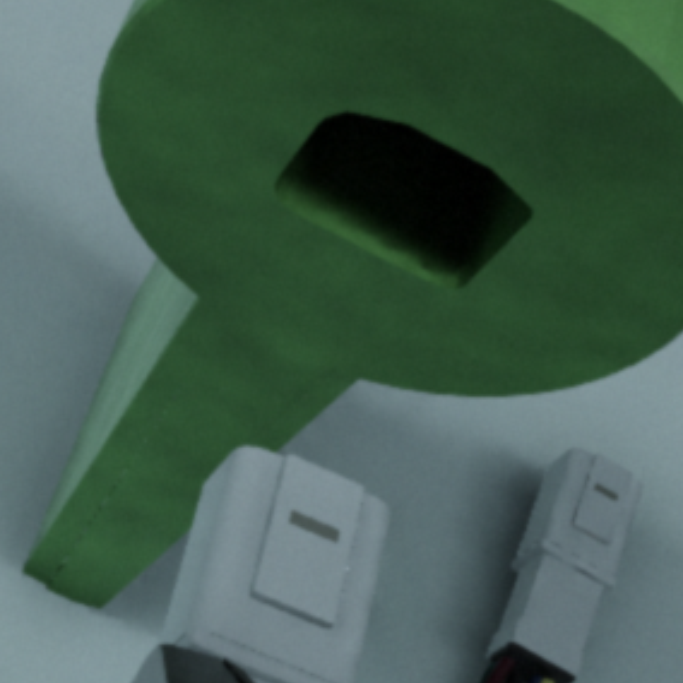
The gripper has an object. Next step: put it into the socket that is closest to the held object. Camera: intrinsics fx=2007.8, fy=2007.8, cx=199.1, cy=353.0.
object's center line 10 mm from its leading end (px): x=259, y=631
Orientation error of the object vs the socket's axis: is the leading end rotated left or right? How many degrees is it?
left, 1°
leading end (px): x=300, y=494
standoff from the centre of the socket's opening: 27 mm
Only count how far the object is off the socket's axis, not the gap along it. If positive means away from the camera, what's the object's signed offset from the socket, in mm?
-2 mm
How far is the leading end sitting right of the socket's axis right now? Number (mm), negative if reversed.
0
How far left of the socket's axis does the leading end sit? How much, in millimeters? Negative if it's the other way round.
0
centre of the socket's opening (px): x=401, y=198
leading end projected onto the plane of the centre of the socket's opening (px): x=401, y=178
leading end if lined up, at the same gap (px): x=301, y=512
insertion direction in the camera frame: [0.29, -0.77, 0.57]
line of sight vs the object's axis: 58°
